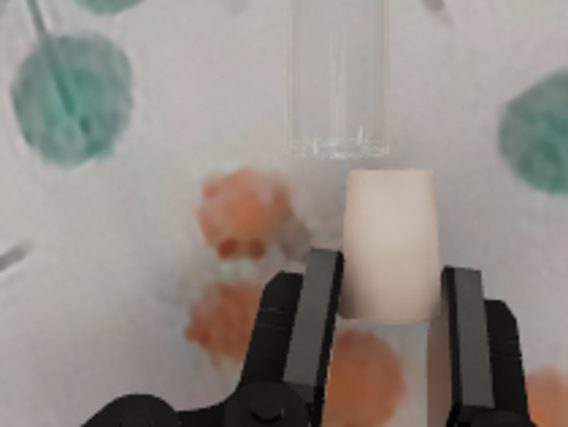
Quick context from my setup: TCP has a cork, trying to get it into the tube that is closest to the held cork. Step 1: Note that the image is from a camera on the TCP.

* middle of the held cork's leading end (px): (391, 170)
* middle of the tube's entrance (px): (336, 152)
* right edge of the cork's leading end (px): (434, 171)
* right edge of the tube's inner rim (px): (384, 152)
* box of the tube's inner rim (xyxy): [290, 146, 383, 157]
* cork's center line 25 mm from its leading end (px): (389, 306)
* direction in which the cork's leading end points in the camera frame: [0.01, -1.00, -0.07]
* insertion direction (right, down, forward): [0.00, -1.00, -0.03]
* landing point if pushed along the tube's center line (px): (391, 153)
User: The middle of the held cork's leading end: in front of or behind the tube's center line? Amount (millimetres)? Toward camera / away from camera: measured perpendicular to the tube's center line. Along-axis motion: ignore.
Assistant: Unclear from this view: somewhere between 4.0 mm in front and 13.0 mm behind. I'd look again from closer, or from another side.
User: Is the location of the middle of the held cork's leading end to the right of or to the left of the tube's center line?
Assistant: right
